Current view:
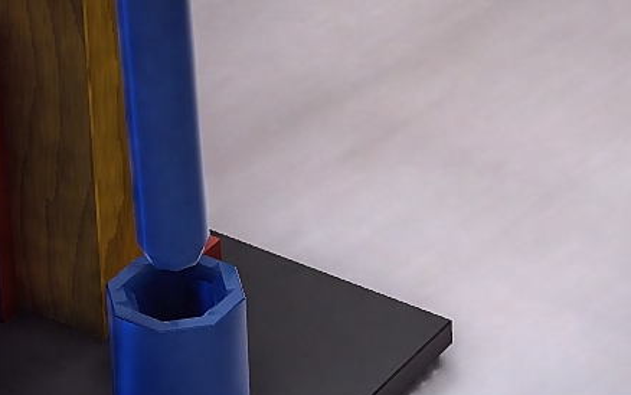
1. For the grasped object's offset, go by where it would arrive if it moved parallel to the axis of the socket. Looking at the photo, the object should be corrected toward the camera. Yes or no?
No
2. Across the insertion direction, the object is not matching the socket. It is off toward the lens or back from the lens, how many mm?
Toward the lens, 4.6 mm.
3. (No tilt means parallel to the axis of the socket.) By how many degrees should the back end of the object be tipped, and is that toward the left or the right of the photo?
2°, toward the right.
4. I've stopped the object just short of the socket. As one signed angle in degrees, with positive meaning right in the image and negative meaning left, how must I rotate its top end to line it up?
2°
